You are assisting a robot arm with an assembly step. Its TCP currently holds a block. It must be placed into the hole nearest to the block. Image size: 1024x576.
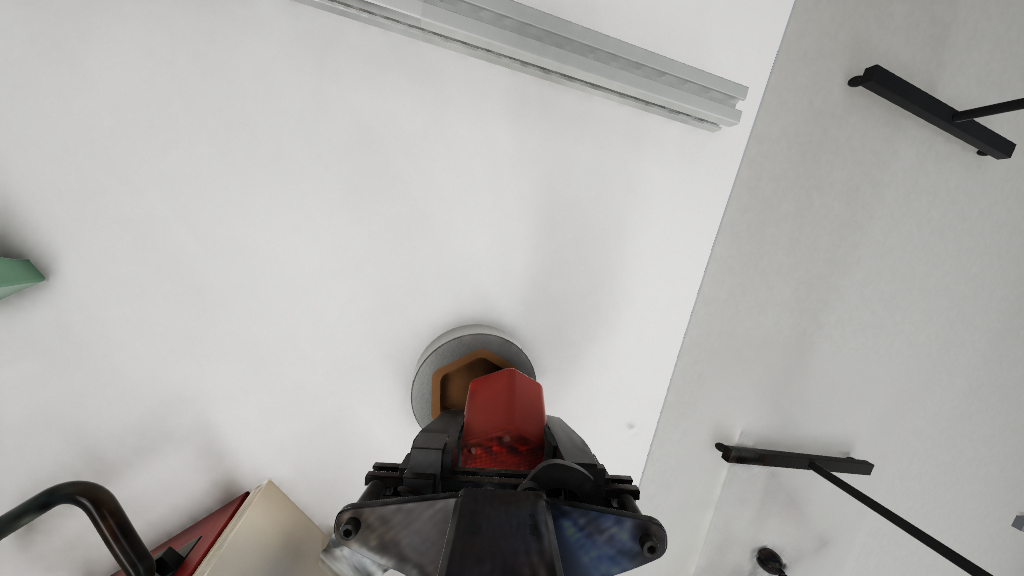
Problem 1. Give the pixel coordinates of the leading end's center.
[505, 396]
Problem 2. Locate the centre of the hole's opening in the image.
[476, 393]
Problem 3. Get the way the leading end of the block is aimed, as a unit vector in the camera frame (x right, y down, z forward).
[0.01, -0.43, 0.90]
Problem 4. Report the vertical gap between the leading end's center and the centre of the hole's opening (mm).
9.8
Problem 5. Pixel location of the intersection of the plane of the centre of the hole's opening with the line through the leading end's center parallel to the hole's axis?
[502, 388]
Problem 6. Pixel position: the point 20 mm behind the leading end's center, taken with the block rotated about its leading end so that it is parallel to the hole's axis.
[513, 417]
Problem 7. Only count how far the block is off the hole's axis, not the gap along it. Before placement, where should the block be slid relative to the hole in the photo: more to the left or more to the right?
It should be slid more to the left.
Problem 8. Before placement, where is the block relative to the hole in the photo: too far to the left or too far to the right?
It's too far to the right.
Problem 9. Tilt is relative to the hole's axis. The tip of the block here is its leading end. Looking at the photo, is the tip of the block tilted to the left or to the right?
To the right.
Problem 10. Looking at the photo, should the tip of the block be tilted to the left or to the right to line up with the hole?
To the left.
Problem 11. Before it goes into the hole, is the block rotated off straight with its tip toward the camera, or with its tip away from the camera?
It's rotated with its tip toward the camera.
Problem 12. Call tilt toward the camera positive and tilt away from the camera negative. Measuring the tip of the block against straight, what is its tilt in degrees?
+11°
